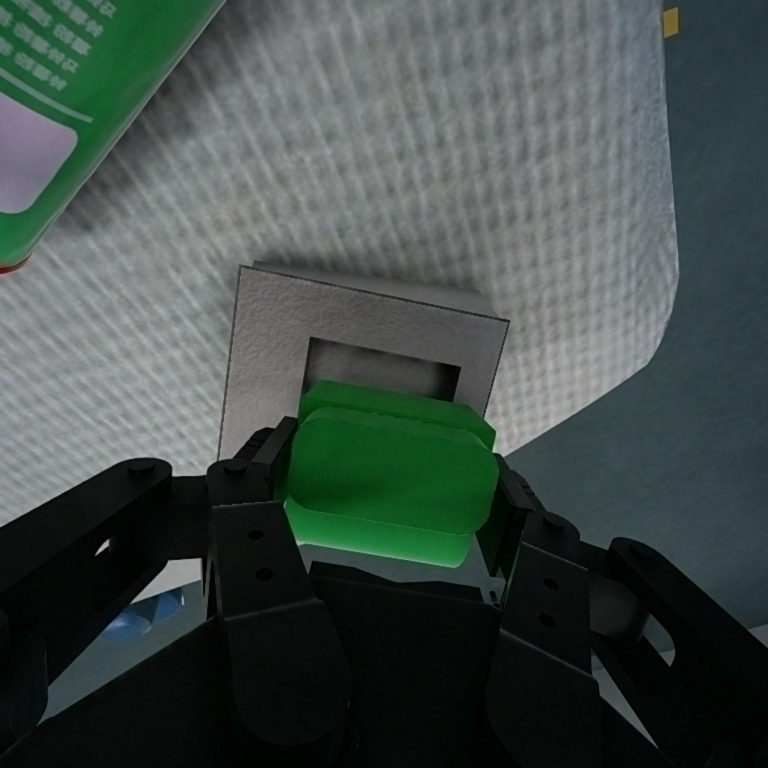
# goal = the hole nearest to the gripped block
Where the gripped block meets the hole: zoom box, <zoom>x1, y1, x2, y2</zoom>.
<zoom>250, 240, 600, 590</zoom>
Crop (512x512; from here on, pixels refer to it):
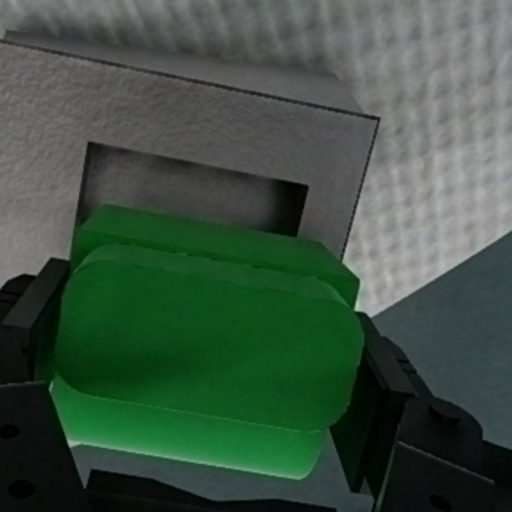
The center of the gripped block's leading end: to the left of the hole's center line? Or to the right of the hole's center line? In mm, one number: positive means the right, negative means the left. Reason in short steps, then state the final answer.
Leading end at (194, 323), hole at (178, 264)
Gap along the axis ≈ 7.0 mm
Pushed straight in, it lands at (194, 313)
Its miss has a component of 18.5 px to the right
Scale that way ≈ 3.46 px/mm
Offset = 18.5 / 3.46 = 5.3 mm
=> 5.3
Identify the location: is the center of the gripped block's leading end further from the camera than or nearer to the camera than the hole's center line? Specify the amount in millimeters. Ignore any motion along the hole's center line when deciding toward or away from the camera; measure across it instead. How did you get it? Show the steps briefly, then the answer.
Leading end at (194, 323), hole at (178, 264)
Gap along the axis ≈ 7.0 mm
Pushed straight in, it lands at (194, 313)
Its miss has a component of 47.6 px further from the camera
Scale that way ≈ 3.26 px/mm
Offset = 47.6 / 3.26 = 14.6 mm
=> Further, 14.6 mm
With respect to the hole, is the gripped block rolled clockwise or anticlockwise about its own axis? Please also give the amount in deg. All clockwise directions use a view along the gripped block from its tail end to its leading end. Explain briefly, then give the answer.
Across its leading end, its midline runs from (87, 304) to (300, 341)
Matched to the hole, that would run from (87, 303) to (299, 343)
So it's rolled about 1° anticlockwise
=> Anticlockwise, 1°
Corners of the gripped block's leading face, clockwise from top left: (103, 203), (321, 242), (279, 435), (72, 401)
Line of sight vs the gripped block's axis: 20°
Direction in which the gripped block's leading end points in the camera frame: [-0.01, -0.15, 0.99]
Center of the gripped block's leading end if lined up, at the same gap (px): (177, 272)
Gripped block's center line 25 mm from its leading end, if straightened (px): (193, 366)
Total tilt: 4°
